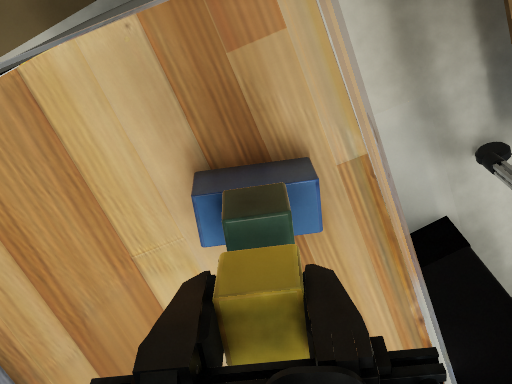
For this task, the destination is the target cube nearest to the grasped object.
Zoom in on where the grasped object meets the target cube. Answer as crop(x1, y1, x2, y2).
crop(160, 200, 340, 380)
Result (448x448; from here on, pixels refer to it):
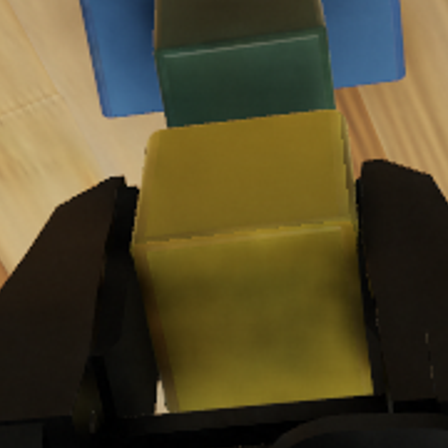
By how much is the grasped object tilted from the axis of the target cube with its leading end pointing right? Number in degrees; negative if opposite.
+4
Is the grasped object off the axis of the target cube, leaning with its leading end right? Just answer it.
yes
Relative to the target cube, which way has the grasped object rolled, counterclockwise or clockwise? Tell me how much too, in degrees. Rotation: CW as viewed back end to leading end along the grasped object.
counterclockwise, 1°
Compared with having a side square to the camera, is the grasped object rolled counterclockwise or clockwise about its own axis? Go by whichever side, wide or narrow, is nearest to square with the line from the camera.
counterclockwise
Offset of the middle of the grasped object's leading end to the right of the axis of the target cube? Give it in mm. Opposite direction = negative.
-0.1
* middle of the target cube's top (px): (251, 118)
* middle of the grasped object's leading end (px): (259, 200)
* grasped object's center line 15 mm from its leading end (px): (258, 261)
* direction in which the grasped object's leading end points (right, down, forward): [0.02, -0.41, 0.91]
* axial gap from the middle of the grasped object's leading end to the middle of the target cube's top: 23.7 mm
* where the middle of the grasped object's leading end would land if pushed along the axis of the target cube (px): (250, 119)
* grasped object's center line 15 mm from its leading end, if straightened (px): (265, 262)
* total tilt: 4°
